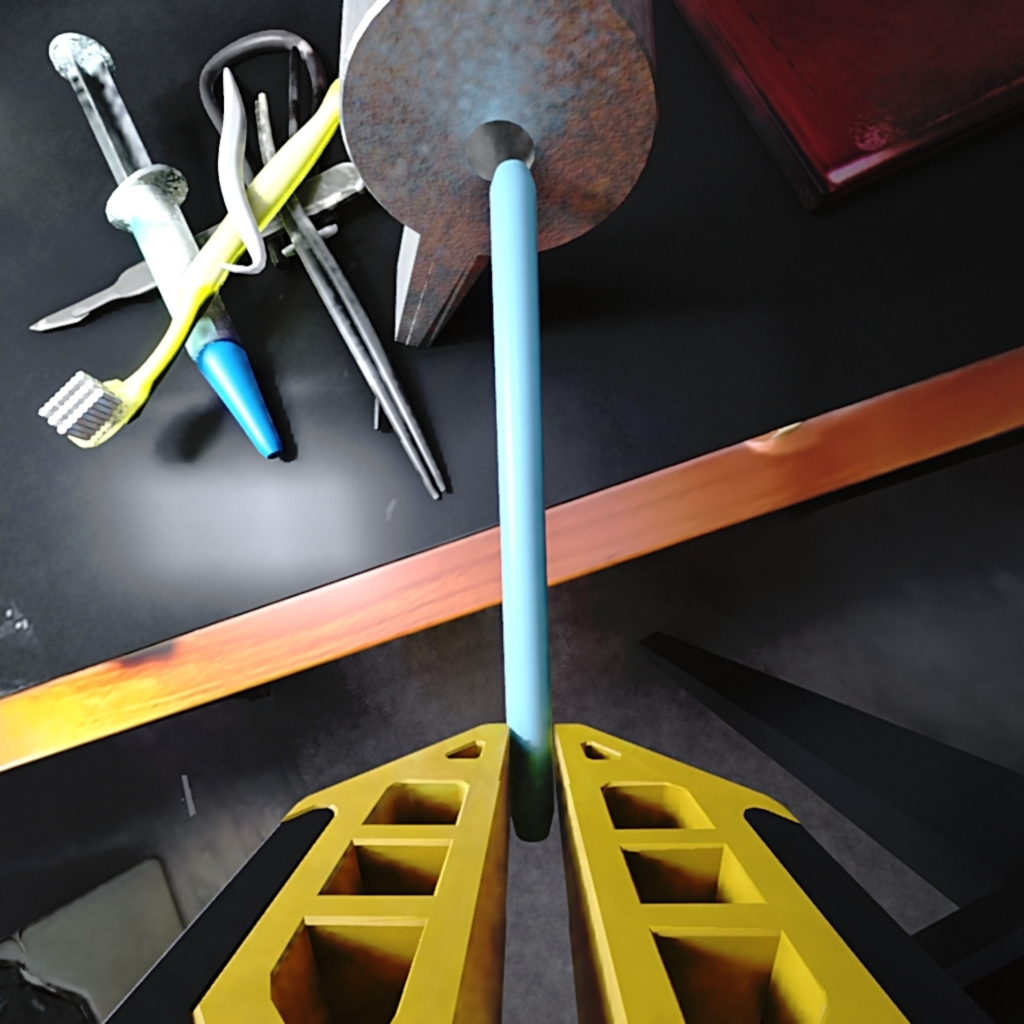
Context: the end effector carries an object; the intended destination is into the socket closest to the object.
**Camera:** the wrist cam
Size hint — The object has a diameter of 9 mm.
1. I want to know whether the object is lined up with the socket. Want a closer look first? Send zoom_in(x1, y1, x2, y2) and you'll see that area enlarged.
zoom_in(350, 60, 670, 380)
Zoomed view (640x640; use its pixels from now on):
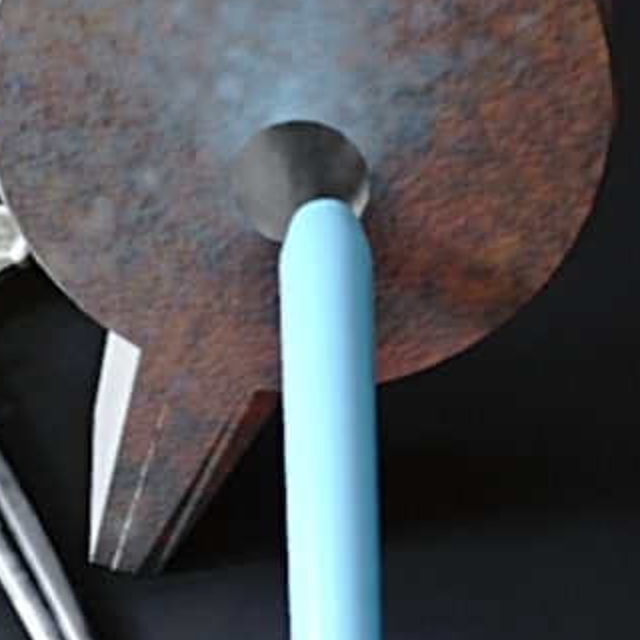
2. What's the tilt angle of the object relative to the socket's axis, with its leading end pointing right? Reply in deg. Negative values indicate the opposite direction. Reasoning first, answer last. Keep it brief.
Leading end at (325, 228)
30 mm back along its center line: (334, 514)
If it were straight, that would be at (328, 503)
The difference has a component of 5.6 px right
At about 10.44 px/mm, that's 5.6 / 10.44 = 0.5 mm
Its rear end leans asin(0.5 / 30) = 1° that way, so its leading end points left
Final answer: -1
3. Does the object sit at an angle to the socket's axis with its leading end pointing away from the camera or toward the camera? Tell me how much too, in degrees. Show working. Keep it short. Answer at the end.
Leading end at (325, 228)
30 mm back along its center line: (334, 514)
If it were straight, that would be at (328, 503)
The difference has a component of 11.8 px away from the camera
At about 5.94 px/mm, that's 11.8 / 5.94 = 2.0 mm
Its rear end leans asin(2.0 / 30) = 4° that way, so its leading end points toward the camera
Final answer: toward, 4°
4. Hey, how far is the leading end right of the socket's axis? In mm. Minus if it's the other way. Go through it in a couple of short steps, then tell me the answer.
Leading end at (325, 228), socket at (300, 186)
Gap along the axis ≈ 1.6 mm
Pushed straight in, it lands at (325, 214)
Its miss has a component of 24.5 px right
Scale that way ≈ 10.14 px/mm
Offset = 24.5 / 10.14 = 2.4 mm
Final answer: 2.4
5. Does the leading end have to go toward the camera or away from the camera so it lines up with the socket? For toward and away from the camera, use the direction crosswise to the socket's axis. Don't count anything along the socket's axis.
toward
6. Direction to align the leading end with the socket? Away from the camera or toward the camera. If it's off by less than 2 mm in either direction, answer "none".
toward
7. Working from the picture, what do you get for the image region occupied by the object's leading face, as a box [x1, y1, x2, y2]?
[286, 196, 364, 258]
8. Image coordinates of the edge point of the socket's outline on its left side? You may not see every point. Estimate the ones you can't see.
(230, 186)
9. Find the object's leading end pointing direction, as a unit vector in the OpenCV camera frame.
[-0.03, -0.99, 0.10]
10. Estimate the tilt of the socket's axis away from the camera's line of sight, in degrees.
44°
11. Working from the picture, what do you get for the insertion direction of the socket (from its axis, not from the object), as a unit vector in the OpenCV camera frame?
[-0.01, -0.99, 0.17]
